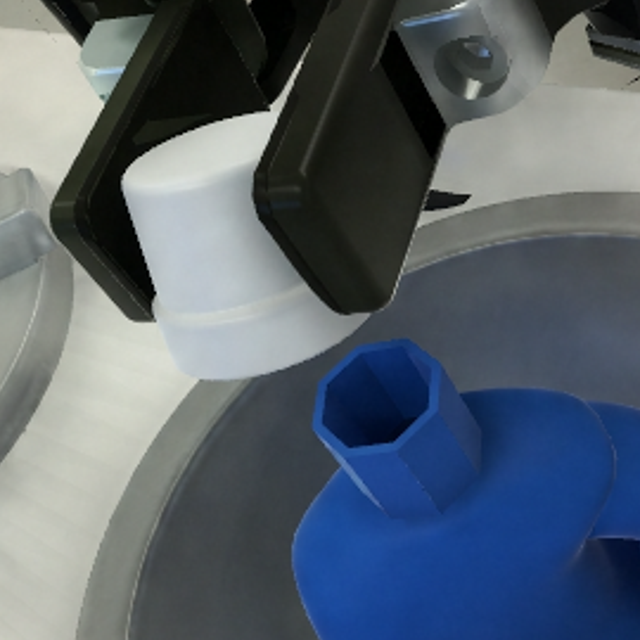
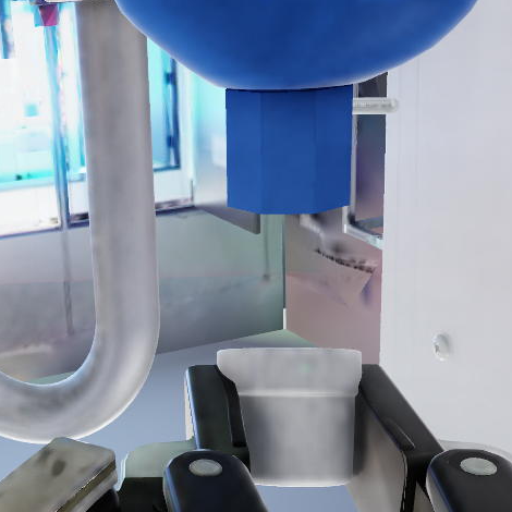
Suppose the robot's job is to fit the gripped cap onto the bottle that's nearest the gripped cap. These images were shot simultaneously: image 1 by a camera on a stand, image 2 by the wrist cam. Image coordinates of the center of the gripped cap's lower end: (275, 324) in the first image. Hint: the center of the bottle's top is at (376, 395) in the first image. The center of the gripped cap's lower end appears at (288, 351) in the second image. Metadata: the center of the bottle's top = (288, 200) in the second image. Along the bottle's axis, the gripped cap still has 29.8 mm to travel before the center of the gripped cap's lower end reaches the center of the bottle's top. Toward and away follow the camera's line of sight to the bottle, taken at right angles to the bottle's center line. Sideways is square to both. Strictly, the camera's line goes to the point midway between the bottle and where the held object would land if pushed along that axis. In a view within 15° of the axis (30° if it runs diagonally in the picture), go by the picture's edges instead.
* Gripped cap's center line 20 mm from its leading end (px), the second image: (289, 464)
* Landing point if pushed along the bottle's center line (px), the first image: (368, 453)
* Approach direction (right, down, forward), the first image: [0.35, 0.59, 0.72]
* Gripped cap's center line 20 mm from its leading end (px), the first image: (219, 169)
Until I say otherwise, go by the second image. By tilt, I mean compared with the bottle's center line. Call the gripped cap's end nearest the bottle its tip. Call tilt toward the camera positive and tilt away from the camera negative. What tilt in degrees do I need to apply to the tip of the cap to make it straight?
+25°
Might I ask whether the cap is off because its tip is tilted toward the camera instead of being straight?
No
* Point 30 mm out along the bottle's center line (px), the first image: (287, 263)
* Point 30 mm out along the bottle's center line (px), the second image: (288, 372)
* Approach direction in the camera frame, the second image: [-0.07, -0.95, -0.30]
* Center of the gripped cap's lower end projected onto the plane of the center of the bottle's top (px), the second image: (287, 188)
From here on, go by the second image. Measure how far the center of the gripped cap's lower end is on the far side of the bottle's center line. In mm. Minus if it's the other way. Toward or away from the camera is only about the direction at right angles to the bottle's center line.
9
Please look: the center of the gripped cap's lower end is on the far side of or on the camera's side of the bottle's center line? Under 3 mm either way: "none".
Far side
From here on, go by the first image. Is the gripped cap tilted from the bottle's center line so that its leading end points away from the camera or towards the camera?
Towards
